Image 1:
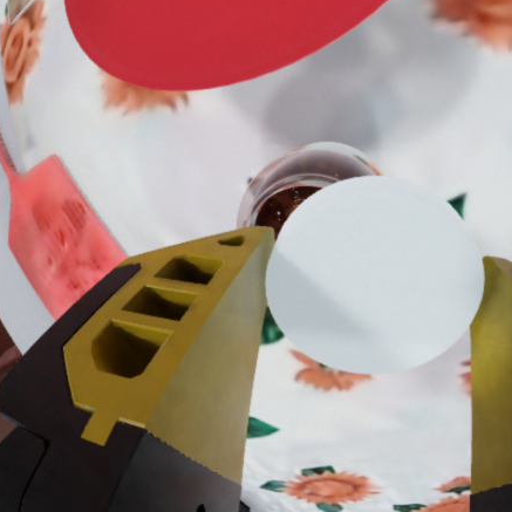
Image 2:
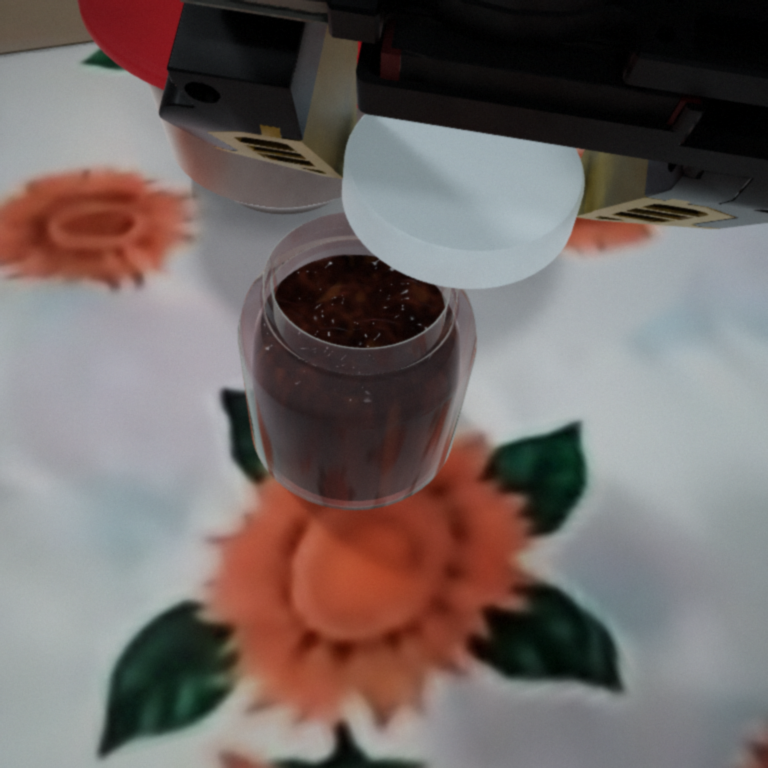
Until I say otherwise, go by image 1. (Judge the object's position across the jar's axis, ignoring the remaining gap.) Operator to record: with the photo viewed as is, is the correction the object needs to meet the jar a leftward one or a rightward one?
Leftward

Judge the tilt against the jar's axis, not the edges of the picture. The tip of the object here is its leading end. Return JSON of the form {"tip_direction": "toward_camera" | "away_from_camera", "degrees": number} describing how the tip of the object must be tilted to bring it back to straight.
{"tip_direction": "away_from_camera", "degrees": 5}

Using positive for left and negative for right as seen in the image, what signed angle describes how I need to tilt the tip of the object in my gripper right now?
-2°

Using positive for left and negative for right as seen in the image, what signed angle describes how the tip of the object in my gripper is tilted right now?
2°

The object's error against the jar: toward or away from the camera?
Toward

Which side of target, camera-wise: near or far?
Near.
